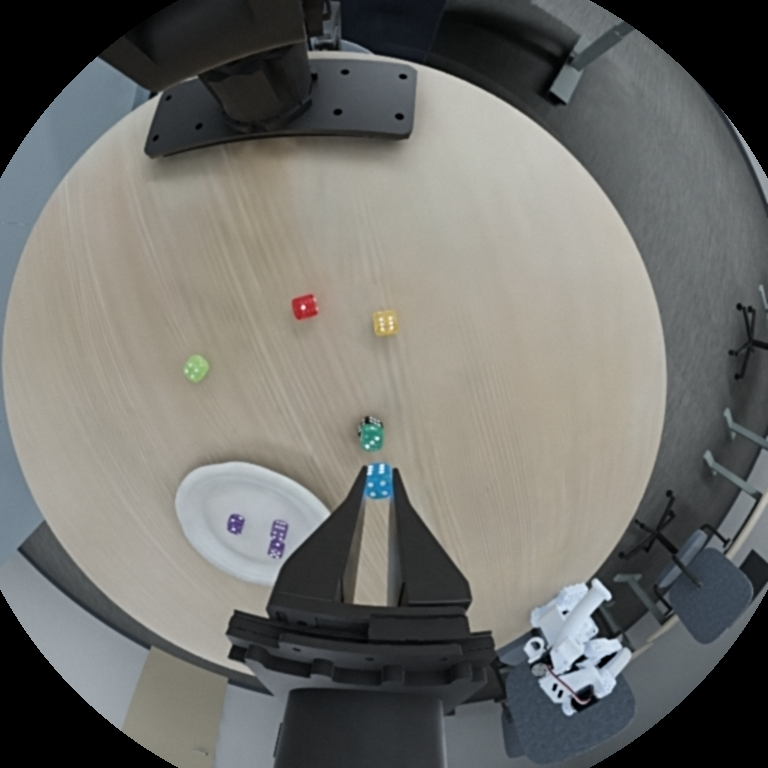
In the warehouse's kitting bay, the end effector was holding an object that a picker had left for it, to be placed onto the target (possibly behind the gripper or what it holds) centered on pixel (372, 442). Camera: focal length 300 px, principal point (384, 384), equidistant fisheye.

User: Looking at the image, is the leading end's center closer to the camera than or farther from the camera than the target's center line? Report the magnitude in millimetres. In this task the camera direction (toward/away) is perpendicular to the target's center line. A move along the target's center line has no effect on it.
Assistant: 2.1 mm closer
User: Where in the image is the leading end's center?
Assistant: (378, 473)
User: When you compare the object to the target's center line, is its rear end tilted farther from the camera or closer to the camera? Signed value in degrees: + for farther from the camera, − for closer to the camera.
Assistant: -1
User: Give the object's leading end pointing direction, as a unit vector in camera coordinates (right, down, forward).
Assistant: [0.03, -0.29, 0.96]
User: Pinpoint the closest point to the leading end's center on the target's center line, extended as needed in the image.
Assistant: (376, 476)
